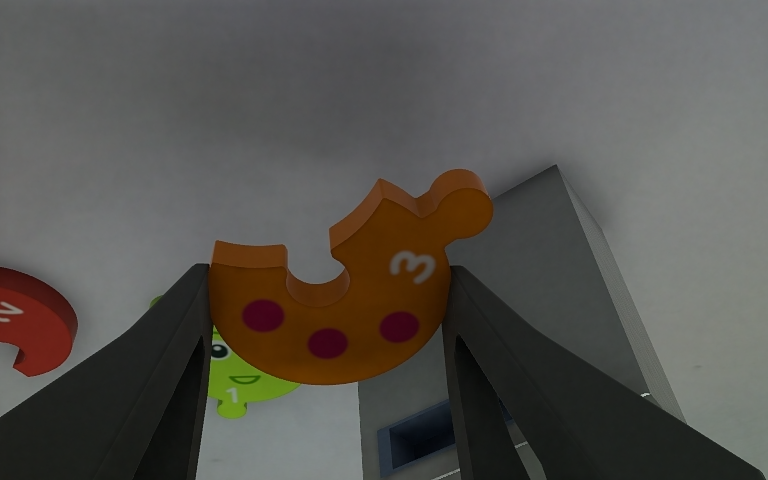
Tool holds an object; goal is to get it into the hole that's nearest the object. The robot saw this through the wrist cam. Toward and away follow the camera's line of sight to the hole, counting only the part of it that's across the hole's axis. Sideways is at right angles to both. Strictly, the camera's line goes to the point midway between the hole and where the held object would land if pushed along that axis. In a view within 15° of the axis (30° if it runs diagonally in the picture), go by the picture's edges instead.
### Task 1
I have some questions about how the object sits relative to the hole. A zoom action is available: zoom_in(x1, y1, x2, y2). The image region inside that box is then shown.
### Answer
zoom_in(240, 10, 710, 480)
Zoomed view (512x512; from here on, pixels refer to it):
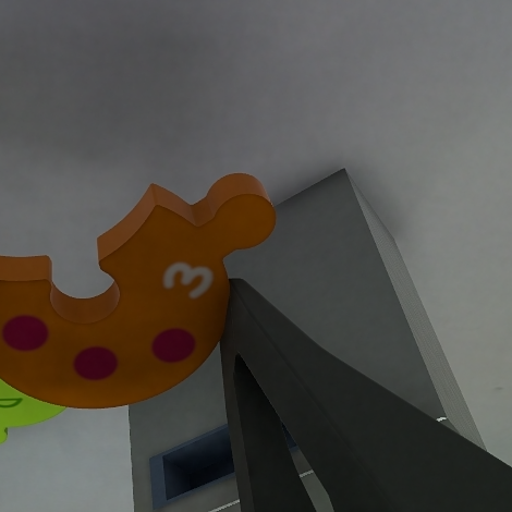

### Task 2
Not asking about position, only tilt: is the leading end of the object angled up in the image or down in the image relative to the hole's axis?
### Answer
down

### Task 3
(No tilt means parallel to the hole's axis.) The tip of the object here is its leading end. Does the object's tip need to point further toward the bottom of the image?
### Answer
No

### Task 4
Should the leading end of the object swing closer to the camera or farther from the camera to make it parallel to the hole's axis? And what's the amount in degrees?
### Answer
farther, 4.2°

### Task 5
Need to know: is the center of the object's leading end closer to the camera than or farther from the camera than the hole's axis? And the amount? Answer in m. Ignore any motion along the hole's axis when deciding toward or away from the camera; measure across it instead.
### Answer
farther, 0.0015 m

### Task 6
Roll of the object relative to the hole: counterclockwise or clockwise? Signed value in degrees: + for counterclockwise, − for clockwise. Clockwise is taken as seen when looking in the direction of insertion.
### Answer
7.8

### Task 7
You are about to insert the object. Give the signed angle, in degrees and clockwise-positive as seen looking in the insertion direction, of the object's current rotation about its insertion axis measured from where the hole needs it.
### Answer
-7.8°
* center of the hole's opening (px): (245, 442)
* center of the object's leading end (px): (165, 377)
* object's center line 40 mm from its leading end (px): (50, 242)
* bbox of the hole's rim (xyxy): [162, 381, 341, 500]
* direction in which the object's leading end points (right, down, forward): [0.52, 0.69, 0.51]
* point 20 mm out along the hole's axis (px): (197, 404)
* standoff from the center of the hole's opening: 0.0307 m
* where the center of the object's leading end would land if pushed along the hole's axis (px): (241, 438)
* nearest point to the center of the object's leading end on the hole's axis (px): (168, 381)
